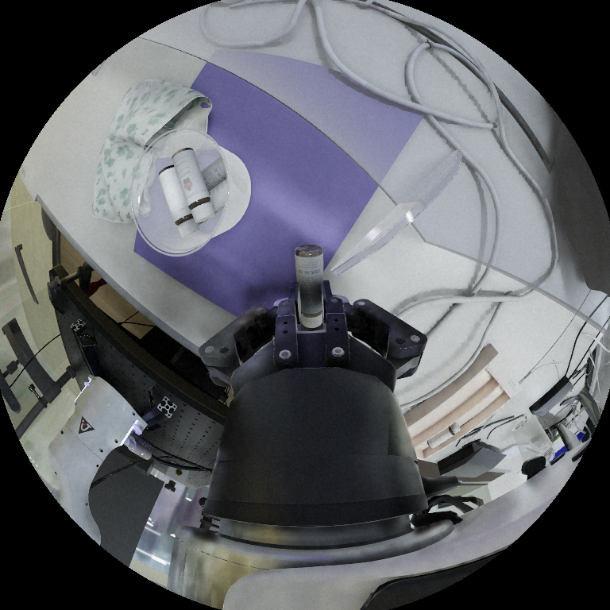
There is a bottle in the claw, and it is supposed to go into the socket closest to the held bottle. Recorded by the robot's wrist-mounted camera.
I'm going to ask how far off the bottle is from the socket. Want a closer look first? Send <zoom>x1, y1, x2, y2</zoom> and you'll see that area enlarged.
<zoom>250, 230, 370, 350</zoom>
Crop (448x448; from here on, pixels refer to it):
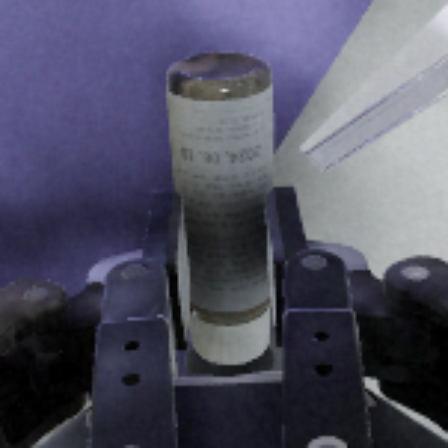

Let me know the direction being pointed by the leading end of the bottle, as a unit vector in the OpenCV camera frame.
[0.05, 0.83, 0.56]

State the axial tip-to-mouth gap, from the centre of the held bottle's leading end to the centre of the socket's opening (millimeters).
5 mm

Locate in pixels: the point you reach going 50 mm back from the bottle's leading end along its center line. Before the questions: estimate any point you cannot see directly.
(223, 176)

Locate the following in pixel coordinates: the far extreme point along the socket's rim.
(228, 336)

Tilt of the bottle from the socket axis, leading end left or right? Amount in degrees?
right, 0.3 degrees

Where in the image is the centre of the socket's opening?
(229, 359)

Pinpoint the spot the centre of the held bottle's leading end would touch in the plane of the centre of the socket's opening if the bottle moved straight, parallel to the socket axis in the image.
(231, 358)

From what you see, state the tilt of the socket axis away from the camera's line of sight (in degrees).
57.7 degrees

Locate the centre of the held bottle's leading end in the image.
(230, 341)

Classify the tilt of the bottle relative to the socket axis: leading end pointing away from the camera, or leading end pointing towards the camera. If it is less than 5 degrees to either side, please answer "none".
away

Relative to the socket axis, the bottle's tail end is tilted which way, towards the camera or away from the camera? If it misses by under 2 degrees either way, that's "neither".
towards
